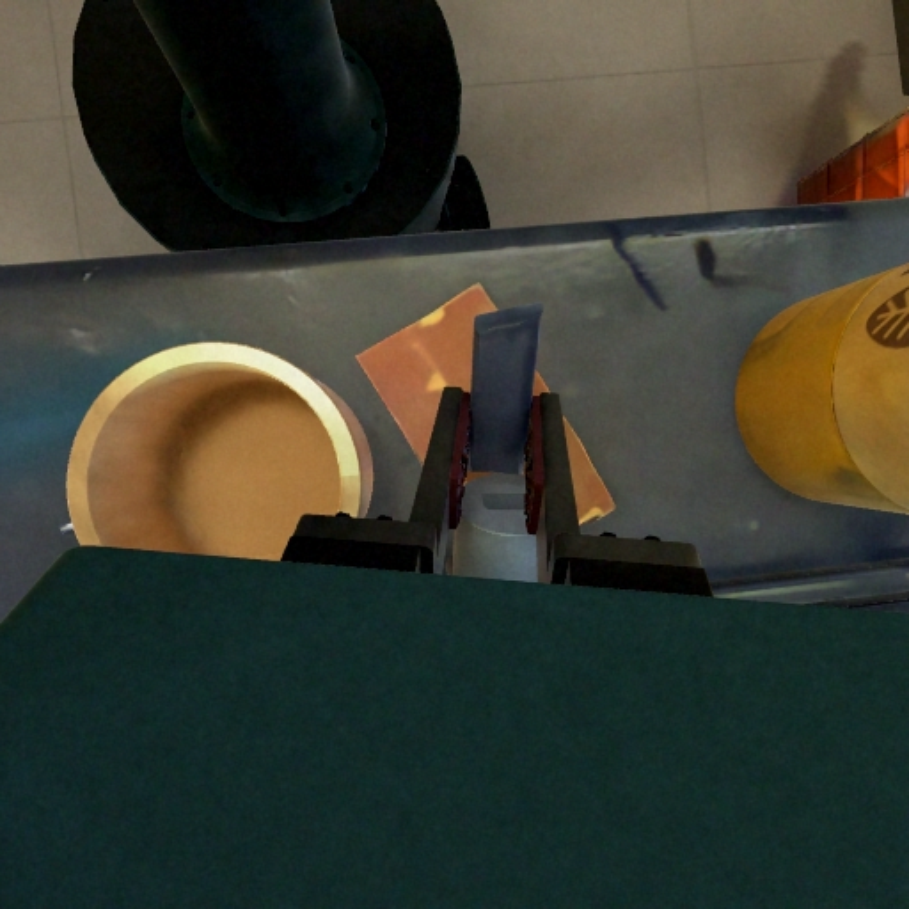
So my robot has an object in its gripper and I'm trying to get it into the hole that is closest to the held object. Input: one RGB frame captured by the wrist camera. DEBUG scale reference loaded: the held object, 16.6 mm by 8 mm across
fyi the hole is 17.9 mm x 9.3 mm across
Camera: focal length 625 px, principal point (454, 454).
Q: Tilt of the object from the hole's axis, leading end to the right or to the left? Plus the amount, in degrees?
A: 0.9° left
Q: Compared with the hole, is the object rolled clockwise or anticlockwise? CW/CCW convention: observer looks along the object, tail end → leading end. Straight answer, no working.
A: clockwise
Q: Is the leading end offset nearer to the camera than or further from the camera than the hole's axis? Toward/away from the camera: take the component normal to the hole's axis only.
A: nearer
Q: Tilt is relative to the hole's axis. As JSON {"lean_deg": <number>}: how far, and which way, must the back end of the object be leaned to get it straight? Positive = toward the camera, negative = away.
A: {"lean_deg": -9.8}
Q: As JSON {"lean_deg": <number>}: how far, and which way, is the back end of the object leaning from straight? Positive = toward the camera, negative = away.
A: {"lean_deg": 9.8}
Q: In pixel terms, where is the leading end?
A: (495, 468)
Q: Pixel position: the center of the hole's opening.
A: (511, 501)
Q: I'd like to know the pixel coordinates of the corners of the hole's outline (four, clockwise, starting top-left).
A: (481, 493), (536, 493), (542, 509), (484, 510)
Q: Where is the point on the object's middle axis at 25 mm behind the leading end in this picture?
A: (500, 398)
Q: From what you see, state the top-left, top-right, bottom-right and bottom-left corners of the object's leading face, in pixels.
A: (468, 457), (522, 461), (522, 479), (466, 474)
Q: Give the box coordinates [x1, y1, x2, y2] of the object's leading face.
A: [466, 457, 522, 479]
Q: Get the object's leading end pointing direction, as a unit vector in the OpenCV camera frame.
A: [-0.02, 0.78, 0.62]
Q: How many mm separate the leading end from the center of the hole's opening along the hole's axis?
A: 14 mm
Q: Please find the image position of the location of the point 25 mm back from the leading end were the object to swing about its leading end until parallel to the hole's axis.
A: (500, 391)
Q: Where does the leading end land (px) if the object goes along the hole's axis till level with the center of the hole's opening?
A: (492, 506)
